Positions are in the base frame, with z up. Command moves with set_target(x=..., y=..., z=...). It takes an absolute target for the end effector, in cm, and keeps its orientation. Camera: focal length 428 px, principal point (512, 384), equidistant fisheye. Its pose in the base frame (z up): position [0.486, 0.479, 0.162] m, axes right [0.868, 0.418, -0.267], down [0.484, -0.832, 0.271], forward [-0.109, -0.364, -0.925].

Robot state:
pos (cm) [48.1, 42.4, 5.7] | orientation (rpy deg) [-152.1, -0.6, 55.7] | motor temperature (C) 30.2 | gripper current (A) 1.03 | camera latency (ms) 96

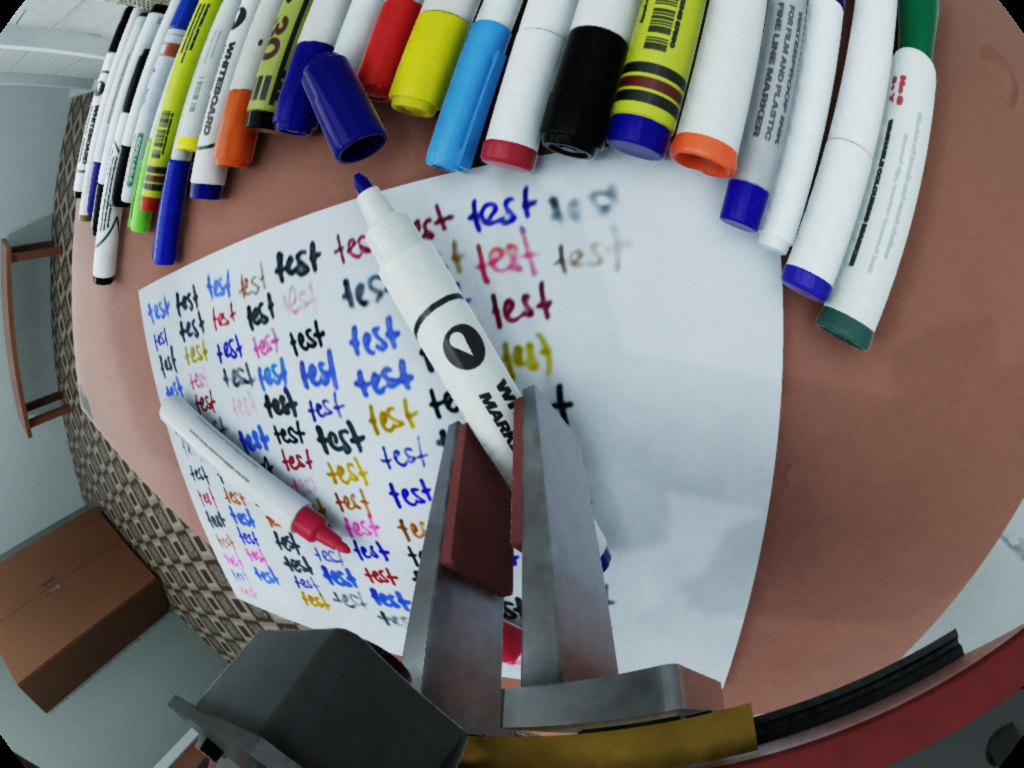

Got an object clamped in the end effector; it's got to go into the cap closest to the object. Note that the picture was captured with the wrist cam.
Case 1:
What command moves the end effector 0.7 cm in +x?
set_target(x=48.8, y=42.4, z=5.7)
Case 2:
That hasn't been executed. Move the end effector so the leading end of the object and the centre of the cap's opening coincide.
set_target(x=47.3, y=43.1, z=4.8)
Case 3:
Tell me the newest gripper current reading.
1.03 A
